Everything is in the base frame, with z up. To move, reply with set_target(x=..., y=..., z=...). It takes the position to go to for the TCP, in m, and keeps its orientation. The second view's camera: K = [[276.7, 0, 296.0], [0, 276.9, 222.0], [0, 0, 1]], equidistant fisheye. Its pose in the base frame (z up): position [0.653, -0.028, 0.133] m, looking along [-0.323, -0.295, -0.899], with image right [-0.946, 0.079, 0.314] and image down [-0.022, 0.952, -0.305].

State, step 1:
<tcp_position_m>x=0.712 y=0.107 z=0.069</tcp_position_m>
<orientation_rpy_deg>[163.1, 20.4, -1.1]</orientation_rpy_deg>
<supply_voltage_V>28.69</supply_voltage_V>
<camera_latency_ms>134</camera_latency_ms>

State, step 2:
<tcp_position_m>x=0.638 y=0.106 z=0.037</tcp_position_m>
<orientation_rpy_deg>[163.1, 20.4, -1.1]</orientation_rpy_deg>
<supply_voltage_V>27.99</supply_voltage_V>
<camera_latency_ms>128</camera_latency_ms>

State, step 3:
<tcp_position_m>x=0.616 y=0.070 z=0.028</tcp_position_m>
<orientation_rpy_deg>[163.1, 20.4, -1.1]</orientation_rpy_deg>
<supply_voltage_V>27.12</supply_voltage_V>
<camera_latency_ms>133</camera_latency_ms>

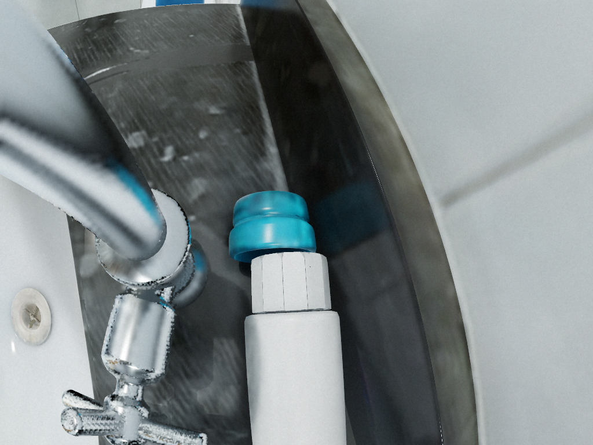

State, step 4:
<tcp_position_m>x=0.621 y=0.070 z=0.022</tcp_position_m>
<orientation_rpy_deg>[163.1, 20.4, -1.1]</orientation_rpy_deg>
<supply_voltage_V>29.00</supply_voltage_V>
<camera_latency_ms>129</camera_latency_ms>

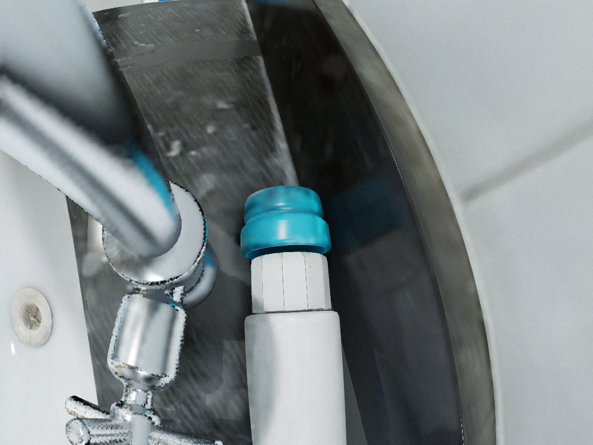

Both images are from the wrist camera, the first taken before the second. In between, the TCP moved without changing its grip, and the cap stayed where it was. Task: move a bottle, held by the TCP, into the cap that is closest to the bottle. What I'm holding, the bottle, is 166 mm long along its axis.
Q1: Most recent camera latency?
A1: 129 ms
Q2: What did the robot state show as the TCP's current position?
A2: x=0.621 y=0.070 z=0.022
